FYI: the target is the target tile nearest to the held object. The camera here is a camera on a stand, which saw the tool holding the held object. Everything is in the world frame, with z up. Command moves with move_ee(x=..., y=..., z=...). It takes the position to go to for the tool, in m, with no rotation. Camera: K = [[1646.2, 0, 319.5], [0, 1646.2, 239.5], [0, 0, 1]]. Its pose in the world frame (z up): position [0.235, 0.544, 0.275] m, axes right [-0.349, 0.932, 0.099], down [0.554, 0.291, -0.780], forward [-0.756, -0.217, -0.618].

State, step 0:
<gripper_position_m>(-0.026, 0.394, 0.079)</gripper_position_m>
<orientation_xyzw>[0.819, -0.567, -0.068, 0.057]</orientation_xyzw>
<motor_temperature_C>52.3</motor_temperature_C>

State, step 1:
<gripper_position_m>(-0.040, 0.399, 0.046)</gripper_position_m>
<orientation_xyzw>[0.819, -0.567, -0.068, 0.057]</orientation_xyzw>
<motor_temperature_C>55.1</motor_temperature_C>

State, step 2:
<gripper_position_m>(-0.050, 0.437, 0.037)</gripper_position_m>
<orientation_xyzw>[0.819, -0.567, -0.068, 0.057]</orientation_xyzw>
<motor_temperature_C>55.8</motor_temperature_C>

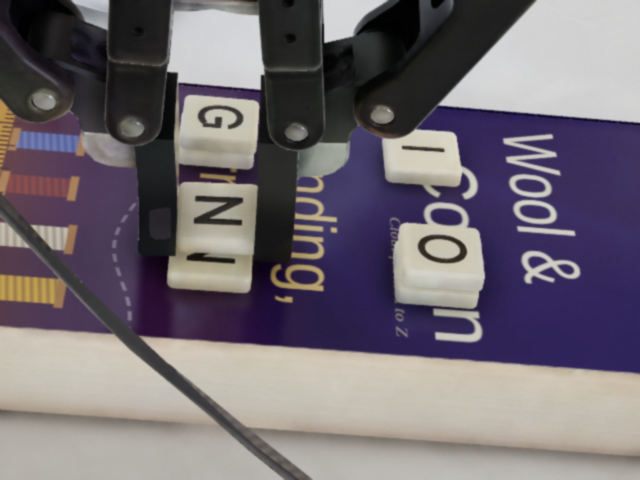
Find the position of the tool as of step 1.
(-0.040, 0.399, 0.046)

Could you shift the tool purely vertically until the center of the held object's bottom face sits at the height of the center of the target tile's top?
move_ee(x=-0.050, y=0.437, z=0.035)

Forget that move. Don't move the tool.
move_ee(x=-0.050, y=0.437, z=0.037)
